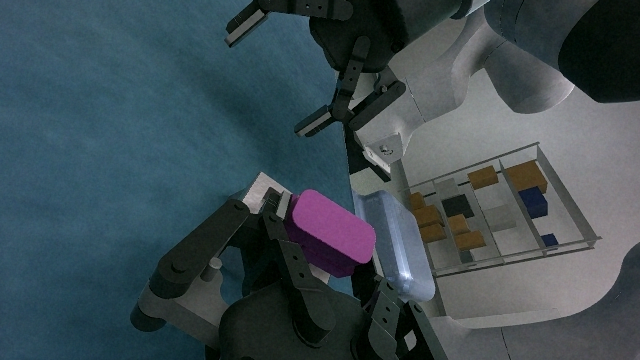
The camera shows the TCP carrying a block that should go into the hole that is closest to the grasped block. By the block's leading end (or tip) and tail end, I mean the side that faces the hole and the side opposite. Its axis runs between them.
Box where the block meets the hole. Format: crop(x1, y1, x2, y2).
crop(220, 180, 400, 360)
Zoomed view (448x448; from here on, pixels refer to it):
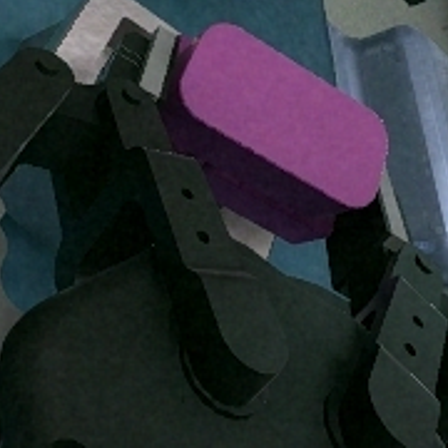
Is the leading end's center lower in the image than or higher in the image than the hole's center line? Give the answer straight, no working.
lower
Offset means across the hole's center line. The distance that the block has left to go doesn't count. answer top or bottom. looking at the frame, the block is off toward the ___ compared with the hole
bottom
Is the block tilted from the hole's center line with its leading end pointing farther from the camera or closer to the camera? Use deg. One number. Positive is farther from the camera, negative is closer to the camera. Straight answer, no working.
7
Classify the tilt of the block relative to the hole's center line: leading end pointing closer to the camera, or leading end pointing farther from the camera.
farther
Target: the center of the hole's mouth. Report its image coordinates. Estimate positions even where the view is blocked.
(186, 111)
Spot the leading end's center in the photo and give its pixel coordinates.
(225, 149)
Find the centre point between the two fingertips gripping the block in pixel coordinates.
(254, 120)
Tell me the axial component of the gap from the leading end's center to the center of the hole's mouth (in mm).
10
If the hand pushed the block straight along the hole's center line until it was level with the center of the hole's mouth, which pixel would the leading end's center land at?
(208, 157)
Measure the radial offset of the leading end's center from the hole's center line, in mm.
16
